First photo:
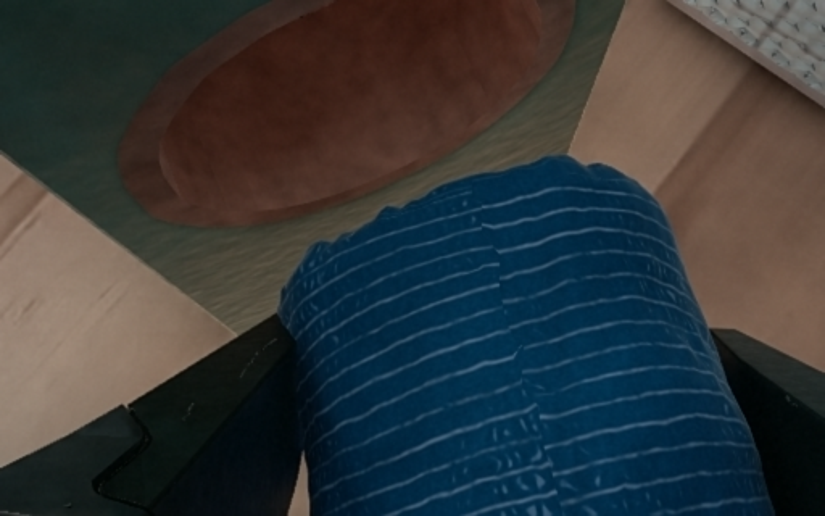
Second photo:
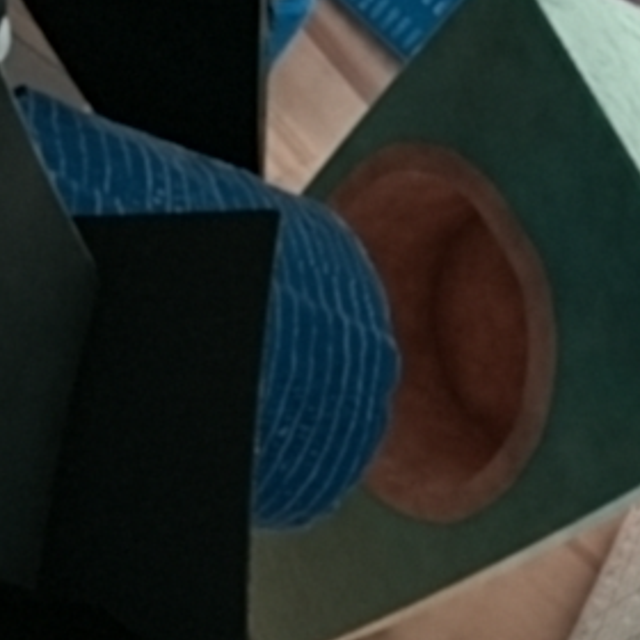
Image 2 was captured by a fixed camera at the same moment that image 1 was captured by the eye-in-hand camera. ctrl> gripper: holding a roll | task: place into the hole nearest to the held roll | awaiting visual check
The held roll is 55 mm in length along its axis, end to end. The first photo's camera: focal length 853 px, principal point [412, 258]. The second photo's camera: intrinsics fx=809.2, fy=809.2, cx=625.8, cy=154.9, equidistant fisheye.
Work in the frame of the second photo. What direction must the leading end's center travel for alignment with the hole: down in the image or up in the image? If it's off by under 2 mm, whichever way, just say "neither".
up
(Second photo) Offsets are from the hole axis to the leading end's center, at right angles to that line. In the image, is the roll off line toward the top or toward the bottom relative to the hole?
Toward the bottom
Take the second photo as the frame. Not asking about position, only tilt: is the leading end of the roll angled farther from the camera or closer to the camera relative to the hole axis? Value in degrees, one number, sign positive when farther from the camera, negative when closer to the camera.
4
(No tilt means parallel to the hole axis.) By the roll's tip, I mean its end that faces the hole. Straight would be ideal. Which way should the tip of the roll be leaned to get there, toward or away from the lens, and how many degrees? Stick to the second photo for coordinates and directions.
Toward the lens, 4°
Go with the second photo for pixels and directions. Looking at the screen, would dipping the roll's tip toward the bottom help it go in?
No
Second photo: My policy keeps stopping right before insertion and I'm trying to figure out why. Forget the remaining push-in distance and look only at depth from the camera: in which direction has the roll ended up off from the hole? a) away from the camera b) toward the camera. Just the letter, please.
b
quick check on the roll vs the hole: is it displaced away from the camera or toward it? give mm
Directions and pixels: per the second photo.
toward the camera, 2.1 mm
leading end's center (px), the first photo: [465, 252]
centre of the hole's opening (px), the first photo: [358, 109]
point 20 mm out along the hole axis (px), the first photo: [416, 239]
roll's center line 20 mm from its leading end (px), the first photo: [502, 401]
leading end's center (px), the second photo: [295, 371]
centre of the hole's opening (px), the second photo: [404, 332]
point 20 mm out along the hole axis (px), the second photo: [306, 339]
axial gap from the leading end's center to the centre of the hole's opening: 24.1 mm
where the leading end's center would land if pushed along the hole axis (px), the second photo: [415, 358]
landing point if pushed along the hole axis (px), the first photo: [392, 96]
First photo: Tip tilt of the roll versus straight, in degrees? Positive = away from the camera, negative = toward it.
+10°
